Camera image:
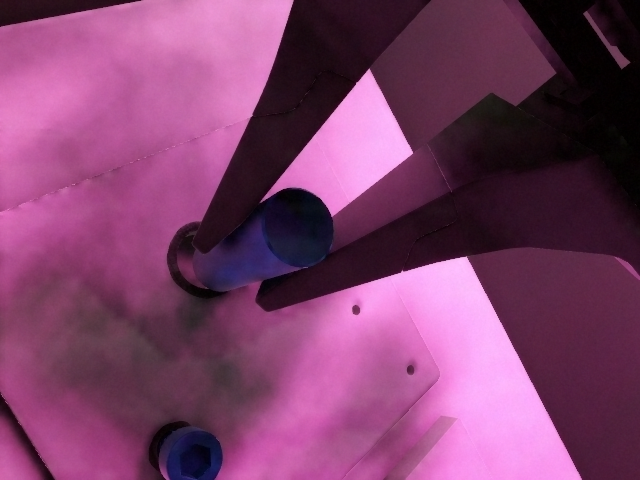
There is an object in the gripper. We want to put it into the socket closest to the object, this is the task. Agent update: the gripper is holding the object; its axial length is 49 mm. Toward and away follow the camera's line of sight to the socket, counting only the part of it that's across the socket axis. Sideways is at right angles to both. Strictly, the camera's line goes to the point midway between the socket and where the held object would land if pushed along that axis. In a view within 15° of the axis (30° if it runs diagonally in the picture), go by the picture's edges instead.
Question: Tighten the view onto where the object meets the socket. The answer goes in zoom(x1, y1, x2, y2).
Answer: zoom(130, 170, 360, 400)
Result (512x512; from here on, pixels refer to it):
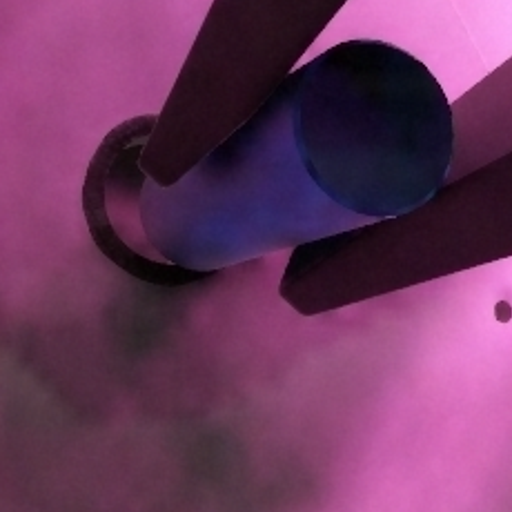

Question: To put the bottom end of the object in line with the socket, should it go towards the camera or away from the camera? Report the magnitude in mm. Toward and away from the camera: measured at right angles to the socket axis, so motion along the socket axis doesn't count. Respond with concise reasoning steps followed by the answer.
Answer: Leading end at (201, 207), socket at (172, 196)
Gap along the axis ≈ 1.9 mm
Pushed straight in, it lands at (196, 210)
Its miss has a component of 15.2 px away from the camera
Scale that way ≈ 7.49 px/mm
Offset = 15.2 / 7.49 = 2.0 mm
So: 2.0 mm towards

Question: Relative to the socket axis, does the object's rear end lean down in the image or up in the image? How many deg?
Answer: 0 degrees

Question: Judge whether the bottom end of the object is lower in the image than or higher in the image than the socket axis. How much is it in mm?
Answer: 2.9 mm lower

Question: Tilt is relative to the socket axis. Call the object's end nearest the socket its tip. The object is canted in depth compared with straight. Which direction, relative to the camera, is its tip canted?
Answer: Away from the camera

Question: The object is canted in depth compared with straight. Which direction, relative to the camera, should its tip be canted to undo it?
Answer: Toward the camera

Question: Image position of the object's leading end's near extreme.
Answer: (145, 236)

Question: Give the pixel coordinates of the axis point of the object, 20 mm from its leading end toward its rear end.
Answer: (258, 181)

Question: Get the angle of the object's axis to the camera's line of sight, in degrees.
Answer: 20

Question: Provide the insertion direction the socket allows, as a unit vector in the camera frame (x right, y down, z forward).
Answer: [-0.51, 0.20, 0.83]

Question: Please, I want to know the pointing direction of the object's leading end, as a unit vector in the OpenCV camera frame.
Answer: [-0.49, 0.19, 0.85]

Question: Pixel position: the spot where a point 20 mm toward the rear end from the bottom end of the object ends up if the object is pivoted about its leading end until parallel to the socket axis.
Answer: (262, 179)

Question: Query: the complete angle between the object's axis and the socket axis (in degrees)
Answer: 2
